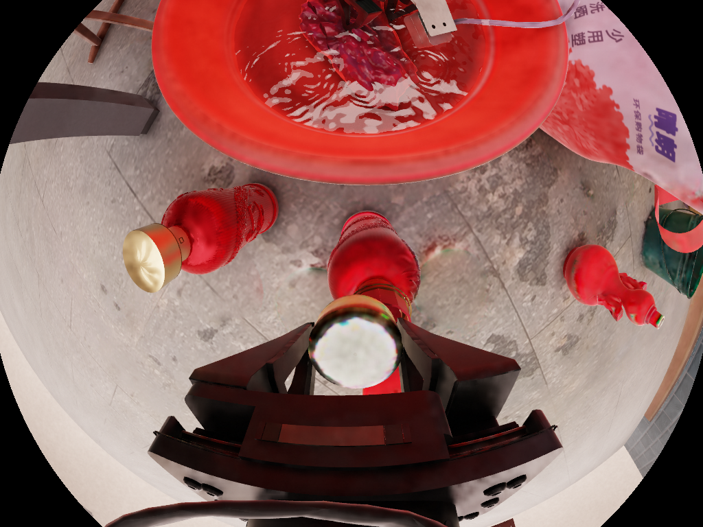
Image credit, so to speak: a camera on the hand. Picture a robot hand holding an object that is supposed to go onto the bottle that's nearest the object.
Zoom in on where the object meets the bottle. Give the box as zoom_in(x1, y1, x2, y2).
zoom_in(240, 180, 440, 380)
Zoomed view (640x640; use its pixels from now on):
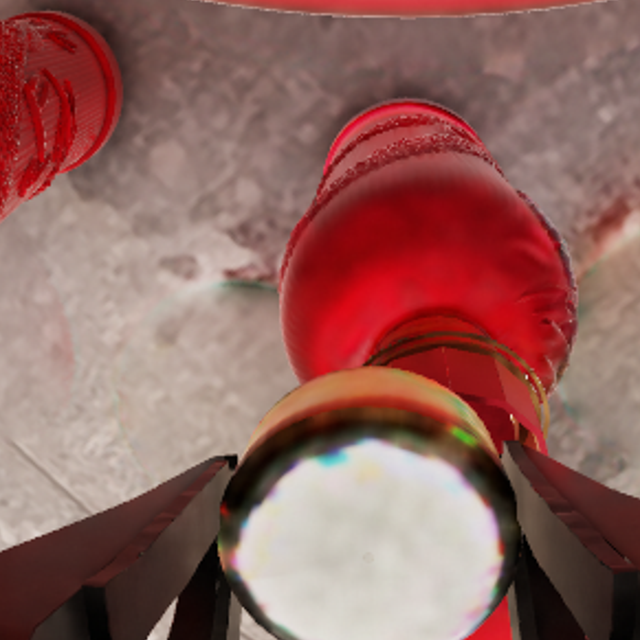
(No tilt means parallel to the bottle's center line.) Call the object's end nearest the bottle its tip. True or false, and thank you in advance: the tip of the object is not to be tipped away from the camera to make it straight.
True
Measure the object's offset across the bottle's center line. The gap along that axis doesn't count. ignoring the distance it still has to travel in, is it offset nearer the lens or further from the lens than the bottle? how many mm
nearer the lens, 8 mm
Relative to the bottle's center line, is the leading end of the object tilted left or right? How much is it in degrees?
0.9° left
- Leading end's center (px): [371, 487]
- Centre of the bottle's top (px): [449, 481]
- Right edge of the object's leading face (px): [500, 477]
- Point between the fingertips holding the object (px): [370, 479]
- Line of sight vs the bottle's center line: 37.0°
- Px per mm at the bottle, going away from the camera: 4.1
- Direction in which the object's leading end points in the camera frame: [0.02, -0.17, 0.99]
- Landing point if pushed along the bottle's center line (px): [371, 453]
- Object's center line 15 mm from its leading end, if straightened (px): [370, 543]
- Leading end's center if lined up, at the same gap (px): [453, 516]
